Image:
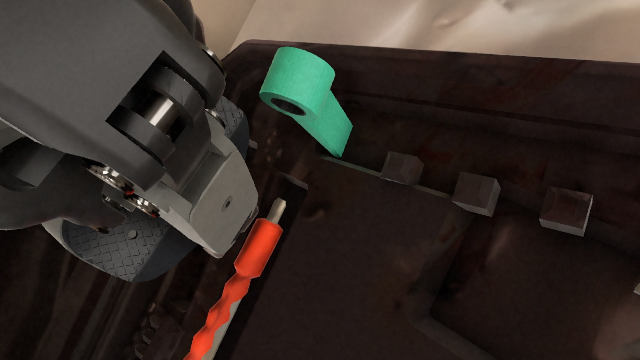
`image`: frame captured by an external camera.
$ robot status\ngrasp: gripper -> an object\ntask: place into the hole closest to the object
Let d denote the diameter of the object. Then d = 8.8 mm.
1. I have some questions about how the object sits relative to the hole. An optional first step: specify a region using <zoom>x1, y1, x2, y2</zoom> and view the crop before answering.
<zoom>160, 60, 380, 280</zoom>
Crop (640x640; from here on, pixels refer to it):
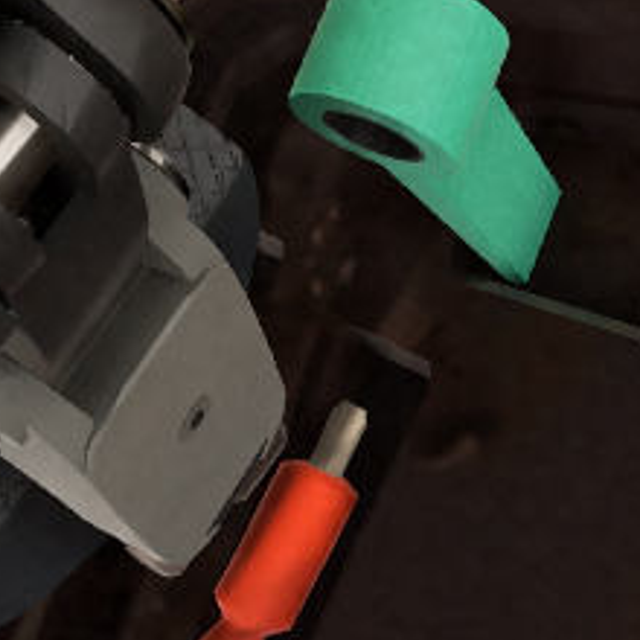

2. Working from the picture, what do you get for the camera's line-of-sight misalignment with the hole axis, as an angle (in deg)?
75

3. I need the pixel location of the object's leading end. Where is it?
(259, 412)

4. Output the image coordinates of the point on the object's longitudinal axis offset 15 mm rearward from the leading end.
(177, 521)

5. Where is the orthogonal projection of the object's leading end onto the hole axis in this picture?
(261, 412)

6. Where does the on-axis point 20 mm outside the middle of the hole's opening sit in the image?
(307, 299)

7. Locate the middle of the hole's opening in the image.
(373, 137)

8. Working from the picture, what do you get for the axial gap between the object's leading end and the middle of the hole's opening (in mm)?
33.6

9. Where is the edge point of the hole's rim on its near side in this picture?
(378, 124)

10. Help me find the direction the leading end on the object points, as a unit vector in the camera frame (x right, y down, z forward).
[0.52, -0.76, 0.39]

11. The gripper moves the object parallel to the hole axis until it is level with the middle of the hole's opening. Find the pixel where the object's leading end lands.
(369, 142)

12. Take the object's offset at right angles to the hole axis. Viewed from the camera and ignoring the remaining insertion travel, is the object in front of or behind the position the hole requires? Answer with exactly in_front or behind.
behind

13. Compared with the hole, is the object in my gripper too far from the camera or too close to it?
It's too far from the camera.

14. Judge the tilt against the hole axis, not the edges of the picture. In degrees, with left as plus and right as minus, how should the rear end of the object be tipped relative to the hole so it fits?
-14°

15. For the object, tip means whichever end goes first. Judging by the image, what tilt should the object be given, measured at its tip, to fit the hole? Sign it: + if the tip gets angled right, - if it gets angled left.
-14°

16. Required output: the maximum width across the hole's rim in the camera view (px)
100

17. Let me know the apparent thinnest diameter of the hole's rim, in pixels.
26

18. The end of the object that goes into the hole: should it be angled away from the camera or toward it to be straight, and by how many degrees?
Toward the camera, 14°

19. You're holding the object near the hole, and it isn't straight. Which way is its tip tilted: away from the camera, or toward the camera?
away
